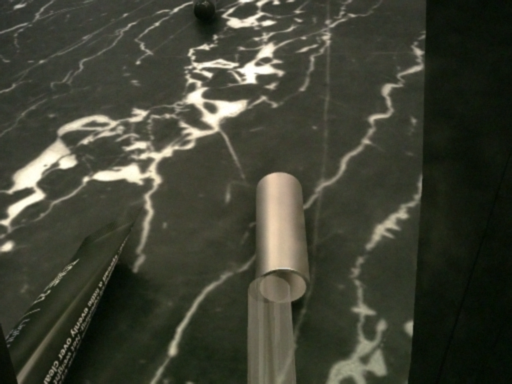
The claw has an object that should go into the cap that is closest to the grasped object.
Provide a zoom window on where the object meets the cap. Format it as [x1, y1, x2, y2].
[180, 214, 350, 384]
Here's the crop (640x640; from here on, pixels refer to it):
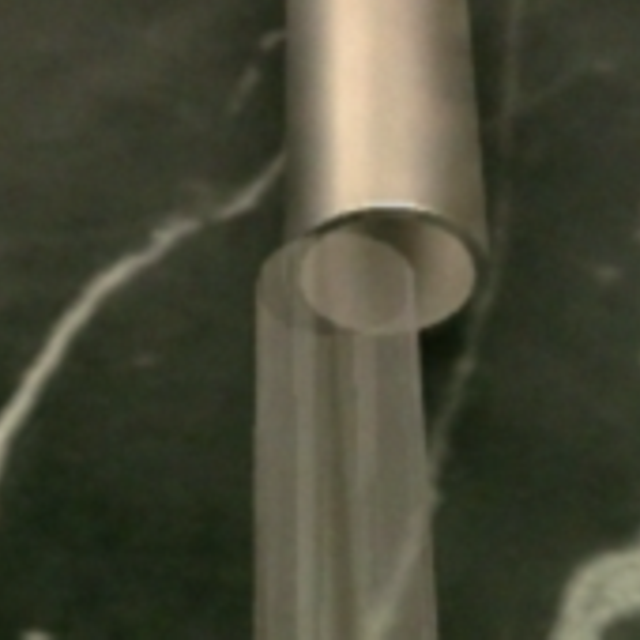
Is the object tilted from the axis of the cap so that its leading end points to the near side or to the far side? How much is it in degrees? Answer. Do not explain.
near side, 1 degree
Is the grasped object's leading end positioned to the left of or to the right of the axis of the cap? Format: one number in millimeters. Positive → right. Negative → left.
-3
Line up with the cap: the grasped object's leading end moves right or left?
right
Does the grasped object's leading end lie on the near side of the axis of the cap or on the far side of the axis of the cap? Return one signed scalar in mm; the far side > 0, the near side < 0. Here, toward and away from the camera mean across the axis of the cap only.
-2
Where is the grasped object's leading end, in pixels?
(335, 285)
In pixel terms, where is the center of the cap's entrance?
(387, 277)
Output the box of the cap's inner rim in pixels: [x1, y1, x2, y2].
[300, 217, 474, 333]
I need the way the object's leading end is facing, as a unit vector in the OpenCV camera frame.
[0.00, -0.66, 0.76]
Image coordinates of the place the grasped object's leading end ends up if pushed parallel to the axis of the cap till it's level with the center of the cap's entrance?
(335, 253)
